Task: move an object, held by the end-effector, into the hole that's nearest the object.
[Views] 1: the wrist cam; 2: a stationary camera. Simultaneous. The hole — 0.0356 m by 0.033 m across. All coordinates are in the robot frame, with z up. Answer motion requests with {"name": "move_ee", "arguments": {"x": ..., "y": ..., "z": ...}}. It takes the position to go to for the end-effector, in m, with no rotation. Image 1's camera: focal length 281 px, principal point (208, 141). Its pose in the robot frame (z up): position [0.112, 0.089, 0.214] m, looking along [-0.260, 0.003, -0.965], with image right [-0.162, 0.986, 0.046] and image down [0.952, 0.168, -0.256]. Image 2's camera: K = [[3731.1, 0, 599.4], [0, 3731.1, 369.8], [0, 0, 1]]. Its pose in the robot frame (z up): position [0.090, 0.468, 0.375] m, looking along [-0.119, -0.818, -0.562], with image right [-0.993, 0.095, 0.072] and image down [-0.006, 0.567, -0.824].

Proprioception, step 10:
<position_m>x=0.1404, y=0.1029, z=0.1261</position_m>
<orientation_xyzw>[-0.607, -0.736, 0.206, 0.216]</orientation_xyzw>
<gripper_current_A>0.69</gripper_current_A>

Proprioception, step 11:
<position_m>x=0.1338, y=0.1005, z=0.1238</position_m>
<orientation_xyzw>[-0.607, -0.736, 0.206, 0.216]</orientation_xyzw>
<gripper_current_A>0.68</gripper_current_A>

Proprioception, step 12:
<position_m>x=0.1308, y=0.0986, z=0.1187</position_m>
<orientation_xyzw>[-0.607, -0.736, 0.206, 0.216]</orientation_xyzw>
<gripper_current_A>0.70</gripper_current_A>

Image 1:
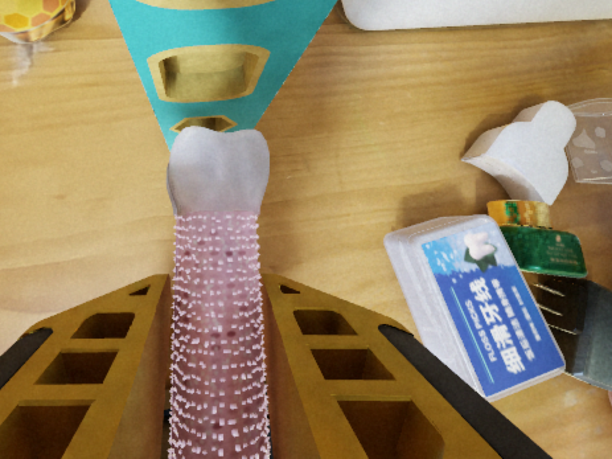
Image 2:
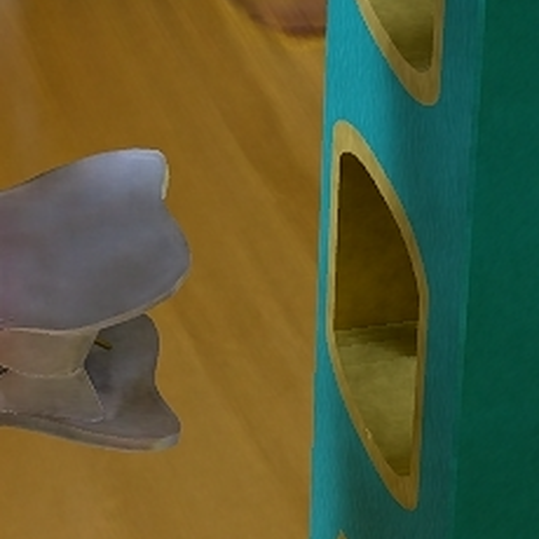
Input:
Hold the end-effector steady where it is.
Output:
{"name": "move_ee", "arguments": {"x": 0.1308, "y": 0.0986, "z": 0.1187}}
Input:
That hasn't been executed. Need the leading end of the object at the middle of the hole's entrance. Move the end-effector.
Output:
{"name": "move_ee", "arguments": {"x": 0.1063, "y": 0.0930, "z": 0.1128}}
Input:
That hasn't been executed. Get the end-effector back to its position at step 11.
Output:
{"name": "move_ee", "arguments": {"x": 0.1338, "y": 0.1005, "z": 0.1238}}
